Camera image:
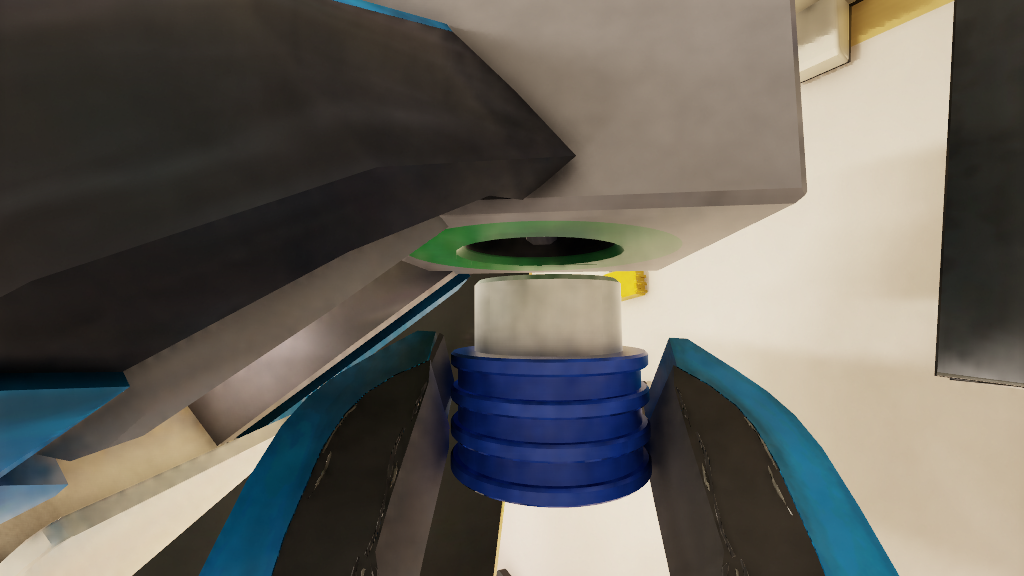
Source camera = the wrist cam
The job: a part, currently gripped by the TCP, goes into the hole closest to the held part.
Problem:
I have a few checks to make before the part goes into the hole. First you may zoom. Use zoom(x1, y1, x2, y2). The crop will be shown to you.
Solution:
zoom(340, 150, 690, 500)
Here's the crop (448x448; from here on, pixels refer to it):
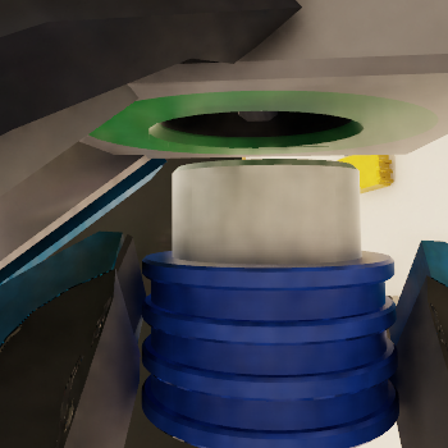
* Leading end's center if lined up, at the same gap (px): x=254, y=167
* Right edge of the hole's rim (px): x=356, y=129
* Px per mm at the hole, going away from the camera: 1.0
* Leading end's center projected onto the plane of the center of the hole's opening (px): x=263, y=133
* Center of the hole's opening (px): x=253, y=132
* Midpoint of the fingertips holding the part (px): x=269, y=291
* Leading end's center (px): x=264, y=168
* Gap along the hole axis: 6.1 mm
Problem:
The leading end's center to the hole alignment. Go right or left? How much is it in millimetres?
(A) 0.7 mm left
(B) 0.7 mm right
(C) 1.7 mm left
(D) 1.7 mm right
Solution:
C
